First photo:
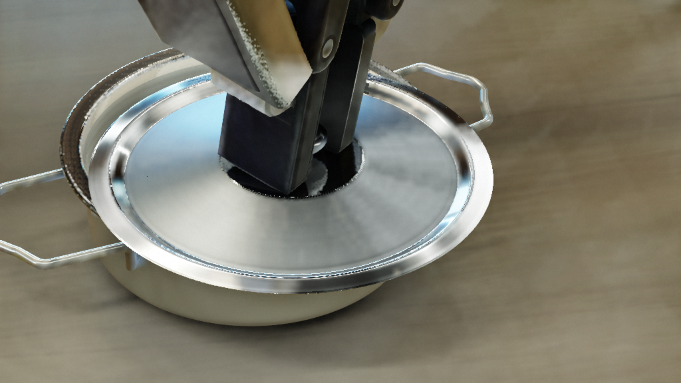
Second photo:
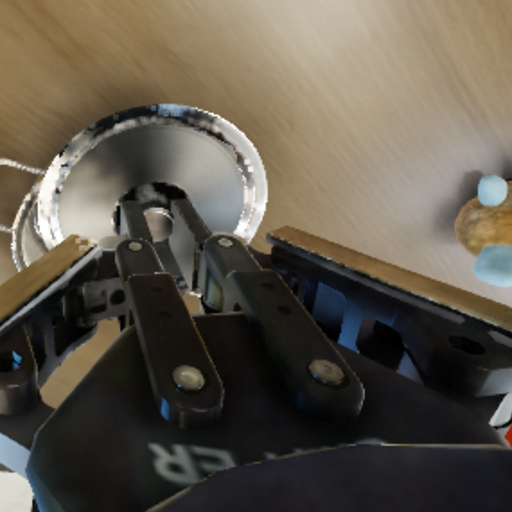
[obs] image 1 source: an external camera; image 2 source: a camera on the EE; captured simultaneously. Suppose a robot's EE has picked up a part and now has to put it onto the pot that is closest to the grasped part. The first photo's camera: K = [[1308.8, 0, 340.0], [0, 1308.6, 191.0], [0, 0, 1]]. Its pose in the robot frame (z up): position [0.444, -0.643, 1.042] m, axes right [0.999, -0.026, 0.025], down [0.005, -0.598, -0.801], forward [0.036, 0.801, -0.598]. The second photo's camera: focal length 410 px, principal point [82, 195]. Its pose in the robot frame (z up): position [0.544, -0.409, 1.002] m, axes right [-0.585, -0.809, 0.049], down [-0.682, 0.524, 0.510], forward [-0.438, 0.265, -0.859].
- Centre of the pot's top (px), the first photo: [253, 132]
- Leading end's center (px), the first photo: [291, 171]
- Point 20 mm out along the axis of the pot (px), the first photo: [252, 66]
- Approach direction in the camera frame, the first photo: [-0.03, 0.80, 0.60]
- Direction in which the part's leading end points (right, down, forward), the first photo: [-0.03, 0.81, 0.58]
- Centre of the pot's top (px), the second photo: [118, 246]
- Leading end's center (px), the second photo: [150, 211]
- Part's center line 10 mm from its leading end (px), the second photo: [155, 224]
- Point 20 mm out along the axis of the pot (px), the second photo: [123, 274]
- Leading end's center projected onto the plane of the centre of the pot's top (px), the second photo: [149, 206]
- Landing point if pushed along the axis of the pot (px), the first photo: [291, 185]
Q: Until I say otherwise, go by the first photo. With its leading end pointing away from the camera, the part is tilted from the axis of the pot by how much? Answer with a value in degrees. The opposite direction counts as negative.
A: -1.2
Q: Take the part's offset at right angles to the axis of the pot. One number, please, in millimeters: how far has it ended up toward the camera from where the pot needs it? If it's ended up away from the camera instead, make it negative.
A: +23 mm
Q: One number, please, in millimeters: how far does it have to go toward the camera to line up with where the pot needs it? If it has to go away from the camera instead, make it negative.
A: -23 mm
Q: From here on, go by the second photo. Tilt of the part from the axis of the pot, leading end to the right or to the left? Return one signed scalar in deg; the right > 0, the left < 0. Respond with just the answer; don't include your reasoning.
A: 1.2
